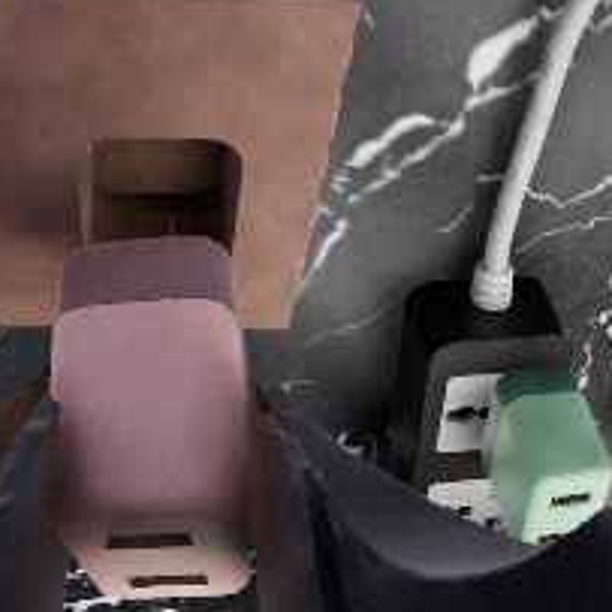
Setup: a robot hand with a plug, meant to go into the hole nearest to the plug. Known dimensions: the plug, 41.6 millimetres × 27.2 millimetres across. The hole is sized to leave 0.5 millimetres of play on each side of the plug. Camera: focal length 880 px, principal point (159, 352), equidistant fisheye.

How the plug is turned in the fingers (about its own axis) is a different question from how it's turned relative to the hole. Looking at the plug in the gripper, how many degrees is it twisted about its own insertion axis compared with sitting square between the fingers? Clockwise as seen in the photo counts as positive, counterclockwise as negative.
-8.0°

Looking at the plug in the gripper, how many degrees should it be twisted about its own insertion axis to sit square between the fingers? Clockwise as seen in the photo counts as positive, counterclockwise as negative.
8.0°

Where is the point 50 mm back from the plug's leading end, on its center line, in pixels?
(157, 494)

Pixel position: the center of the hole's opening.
(158, 222)

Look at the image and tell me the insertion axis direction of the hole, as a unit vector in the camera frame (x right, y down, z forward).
[0.00, -0.85, 0.53]

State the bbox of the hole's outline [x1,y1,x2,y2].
[74, 137, 246, 291]

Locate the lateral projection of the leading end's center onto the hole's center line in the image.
(158, 235)

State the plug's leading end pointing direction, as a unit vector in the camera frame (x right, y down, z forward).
[0.01, -0.84, 0.54]

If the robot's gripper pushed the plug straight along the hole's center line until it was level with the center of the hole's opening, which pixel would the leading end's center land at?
(161, 223)

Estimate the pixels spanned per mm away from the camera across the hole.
3.6

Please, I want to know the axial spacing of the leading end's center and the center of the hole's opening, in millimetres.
3 mm

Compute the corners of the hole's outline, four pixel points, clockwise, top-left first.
(74, 137), (246, 140), (227, 291), (87, 290)

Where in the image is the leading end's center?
(161, 236)

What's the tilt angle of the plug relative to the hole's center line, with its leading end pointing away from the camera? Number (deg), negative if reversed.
0.4

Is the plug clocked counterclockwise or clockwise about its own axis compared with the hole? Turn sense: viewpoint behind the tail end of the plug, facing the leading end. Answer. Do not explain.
counterclockwise

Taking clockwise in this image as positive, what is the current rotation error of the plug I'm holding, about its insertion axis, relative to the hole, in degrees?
-10.1°
